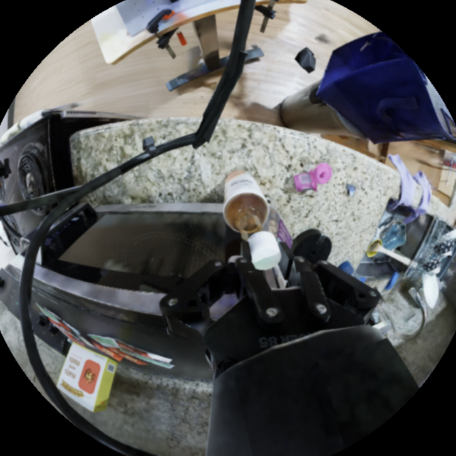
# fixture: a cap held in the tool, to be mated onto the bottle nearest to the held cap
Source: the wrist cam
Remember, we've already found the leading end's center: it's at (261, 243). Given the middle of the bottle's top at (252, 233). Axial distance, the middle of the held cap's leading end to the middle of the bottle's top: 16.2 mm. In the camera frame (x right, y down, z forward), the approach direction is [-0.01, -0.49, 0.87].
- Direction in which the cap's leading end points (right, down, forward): [0.04, -0.56, 0.83]
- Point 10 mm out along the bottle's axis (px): (253, 238)
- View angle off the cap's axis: 40°
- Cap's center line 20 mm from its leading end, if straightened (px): (265, 255)
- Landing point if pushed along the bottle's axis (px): (258, 235)
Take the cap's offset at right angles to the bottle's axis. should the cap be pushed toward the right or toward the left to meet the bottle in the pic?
toward the left
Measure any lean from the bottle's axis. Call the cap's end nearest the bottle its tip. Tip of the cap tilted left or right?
Right
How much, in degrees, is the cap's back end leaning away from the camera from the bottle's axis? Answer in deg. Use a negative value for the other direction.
4
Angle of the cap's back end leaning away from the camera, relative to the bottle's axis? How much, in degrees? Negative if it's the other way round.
4
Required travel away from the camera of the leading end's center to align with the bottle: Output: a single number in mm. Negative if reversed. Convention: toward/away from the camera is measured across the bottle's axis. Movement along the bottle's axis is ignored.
-4.7
